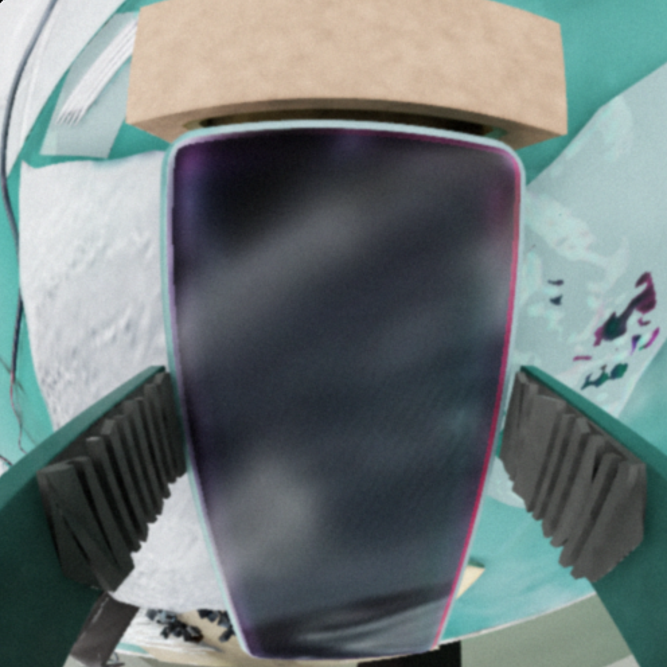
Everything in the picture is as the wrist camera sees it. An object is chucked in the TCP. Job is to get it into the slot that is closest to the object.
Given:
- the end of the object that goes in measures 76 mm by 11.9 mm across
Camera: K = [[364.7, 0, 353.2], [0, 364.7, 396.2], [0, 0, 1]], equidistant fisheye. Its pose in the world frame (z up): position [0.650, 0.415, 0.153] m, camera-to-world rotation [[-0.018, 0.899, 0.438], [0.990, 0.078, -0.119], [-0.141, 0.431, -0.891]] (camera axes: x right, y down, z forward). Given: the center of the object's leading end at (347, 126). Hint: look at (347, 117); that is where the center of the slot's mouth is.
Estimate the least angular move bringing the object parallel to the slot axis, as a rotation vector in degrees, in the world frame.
[0, 5, 0]

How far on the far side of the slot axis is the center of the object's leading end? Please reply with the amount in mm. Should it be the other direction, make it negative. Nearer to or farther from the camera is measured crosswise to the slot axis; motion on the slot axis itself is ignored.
-21.3

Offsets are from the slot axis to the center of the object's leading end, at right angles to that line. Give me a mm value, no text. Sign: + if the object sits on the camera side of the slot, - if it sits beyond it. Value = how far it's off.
21.3

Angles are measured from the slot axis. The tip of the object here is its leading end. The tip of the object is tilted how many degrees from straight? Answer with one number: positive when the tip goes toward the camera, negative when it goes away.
-5°

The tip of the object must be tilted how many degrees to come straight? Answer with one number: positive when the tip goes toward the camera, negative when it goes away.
+5°

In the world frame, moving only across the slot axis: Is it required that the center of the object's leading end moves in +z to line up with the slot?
no

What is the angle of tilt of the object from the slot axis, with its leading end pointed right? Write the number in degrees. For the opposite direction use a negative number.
0

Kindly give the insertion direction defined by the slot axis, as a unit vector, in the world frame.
[-1.00, 0.00, 0.00]

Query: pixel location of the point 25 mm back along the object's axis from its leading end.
(345, 240)

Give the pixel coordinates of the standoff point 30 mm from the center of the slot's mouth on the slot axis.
(345, 223)

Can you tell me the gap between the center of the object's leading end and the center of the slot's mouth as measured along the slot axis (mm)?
9.0

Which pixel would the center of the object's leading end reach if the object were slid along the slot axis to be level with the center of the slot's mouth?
(348, 88)

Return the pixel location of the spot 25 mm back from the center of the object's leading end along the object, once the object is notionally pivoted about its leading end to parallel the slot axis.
(345, 240)

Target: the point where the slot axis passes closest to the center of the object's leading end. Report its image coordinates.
(347, 147)
